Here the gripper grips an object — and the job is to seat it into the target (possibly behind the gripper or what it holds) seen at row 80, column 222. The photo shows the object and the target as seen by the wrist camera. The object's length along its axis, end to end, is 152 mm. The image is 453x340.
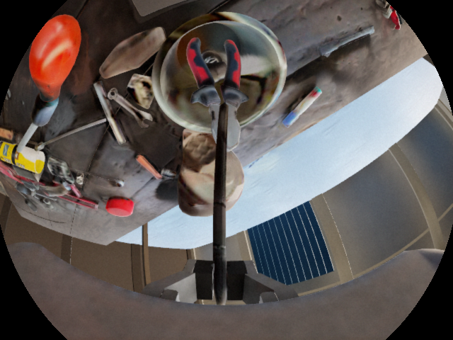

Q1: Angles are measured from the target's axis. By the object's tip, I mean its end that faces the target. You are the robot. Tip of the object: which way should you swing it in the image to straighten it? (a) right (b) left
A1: b
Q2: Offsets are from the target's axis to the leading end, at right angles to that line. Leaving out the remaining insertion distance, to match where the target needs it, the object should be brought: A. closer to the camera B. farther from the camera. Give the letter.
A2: A
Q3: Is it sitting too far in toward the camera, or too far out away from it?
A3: Too far out away from it
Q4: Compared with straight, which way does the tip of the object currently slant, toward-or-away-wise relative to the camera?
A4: Toward the camera
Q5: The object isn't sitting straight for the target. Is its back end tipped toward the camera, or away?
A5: Away
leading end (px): (224, 107)
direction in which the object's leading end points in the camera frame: [0.01, -0.92, 0.40]
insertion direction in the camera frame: [-0.19, -0.80, 0.57]
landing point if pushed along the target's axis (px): (223, 104)
